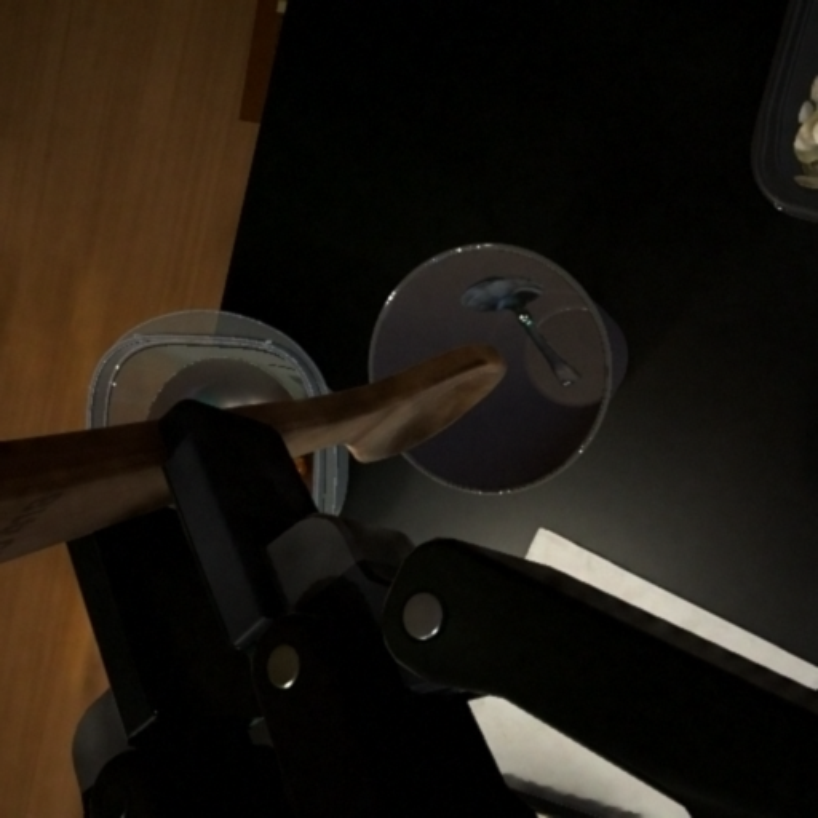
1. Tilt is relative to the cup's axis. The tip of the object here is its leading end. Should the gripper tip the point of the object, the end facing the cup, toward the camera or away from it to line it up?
Toward the camera
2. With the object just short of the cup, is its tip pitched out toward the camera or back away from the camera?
Back away from the camera
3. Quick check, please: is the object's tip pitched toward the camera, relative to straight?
No
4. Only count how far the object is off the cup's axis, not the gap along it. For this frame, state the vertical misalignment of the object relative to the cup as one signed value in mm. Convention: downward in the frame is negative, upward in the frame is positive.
-8.5 mm
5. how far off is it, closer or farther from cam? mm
closer, 7.5 mm
